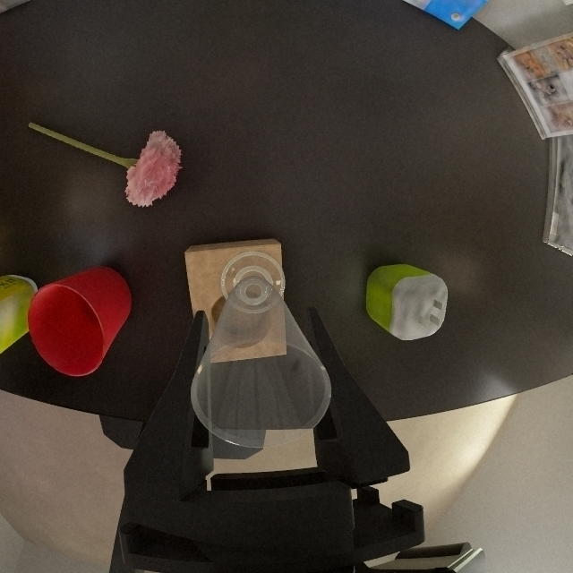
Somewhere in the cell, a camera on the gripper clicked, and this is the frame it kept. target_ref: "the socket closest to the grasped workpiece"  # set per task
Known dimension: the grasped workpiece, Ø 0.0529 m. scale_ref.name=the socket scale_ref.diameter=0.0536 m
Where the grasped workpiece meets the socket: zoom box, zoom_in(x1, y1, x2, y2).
zoom_in(70, 180, 360, 470)
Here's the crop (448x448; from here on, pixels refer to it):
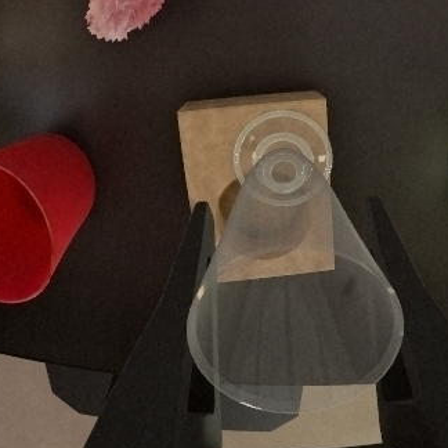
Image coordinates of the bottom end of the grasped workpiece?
(282, 158)
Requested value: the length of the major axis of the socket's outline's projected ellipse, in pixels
97
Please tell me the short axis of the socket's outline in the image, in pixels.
89
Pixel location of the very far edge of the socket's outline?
(272, 259)
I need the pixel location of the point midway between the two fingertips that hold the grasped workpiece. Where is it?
(287, 206)
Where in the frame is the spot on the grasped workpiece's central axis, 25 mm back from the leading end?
(284, 172)
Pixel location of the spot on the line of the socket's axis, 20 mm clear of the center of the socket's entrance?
(265, 231)
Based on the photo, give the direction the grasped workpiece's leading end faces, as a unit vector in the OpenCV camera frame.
[-0.13, -0.28, 0.95]
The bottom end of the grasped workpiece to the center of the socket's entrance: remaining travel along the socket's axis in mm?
1.8 mm
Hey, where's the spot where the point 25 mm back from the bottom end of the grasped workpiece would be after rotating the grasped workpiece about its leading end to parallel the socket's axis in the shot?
(287, 172)
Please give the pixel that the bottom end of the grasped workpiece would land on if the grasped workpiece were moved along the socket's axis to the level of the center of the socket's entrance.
(282, 157)
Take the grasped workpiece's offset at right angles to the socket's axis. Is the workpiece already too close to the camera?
Yes
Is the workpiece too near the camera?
Yes
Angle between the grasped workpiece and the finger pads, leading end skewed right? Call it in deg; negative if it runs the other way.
-0.5
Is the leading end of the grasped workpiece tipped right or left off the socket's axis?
right
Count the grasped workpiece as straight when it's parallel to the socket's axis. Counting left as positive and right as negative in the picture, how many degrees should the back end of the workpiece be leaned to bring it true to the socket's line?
-3.3°
